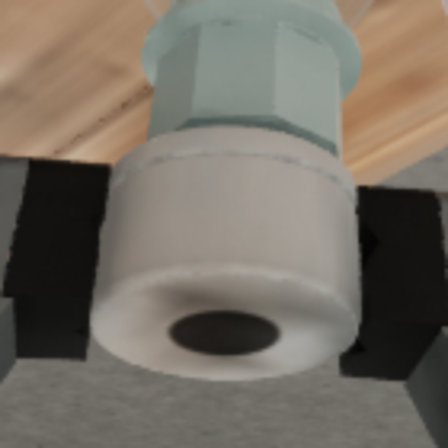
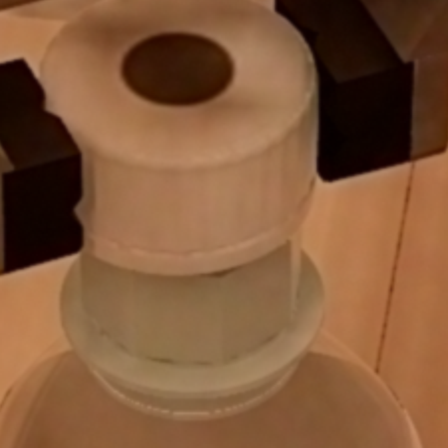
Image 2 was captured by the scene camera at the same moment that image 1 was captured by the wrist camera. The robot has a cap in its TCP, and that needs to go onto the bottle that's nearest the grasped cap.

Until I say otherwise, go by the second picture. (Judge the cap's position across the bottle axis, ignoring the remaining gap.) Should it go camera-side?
No.
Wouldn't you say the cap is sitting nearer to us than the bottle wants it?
Yes
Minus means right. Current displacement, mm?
1.4 mm
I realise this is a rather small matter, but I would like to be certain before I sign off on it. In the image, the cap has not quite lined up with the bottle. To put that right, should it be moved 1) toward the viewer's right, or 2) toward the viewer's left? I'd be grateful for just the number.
1
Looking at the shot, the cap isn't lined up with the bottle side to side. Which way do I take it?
Right
